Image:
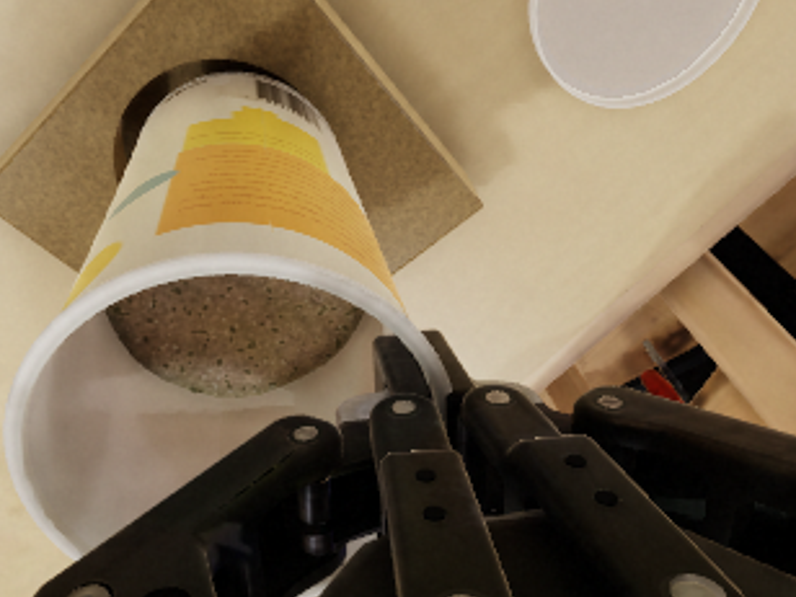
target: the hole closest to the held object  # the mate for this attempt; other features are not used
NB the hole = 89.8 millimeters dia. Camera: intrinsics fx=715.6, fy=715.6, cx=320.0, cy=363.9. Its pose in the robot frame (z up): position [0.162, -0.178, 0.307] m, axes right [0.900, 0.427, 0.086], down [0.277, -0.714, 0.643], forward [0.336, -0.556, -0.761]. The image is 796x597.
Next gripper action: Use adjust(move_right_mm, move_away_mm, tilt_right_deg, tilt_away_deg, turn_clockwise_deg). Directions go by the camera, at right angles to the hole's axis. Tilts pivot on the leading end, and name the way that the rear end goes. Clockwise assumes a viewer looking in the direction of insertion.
adjust(-5.9, -1.2, 0, 8, 0)
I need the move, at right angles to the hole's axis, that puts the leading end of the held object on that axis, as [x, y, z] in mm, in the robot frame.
[-6.0, -1.0, 0.0]
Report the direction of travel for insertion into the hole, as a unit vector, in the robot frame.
[0.00, 0.00, -1.00]
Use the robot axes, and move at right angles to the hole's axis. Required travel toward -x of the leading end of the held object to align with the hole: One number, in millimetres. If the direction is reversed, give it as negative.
6
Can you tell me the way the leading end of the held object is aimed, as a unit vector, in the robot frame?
[0.05, -0.13, -0.99]
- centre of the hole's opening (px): (226, 173)
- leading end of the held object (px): (241, 182)
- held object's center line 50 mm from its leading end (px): (241, 229)
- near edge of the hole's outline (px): (227, 57)
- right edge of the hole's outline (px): (336, 178)
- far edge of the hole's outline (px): (225, 267)
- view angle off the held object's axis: 18°
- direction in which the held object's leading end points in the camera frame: [-0.09, -0.53, 0.84]
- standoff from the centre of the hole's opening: 6 mm
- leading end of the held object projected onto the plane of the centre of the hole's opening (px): (241, 176)
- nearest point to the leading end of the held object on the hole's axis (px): (226, 179)
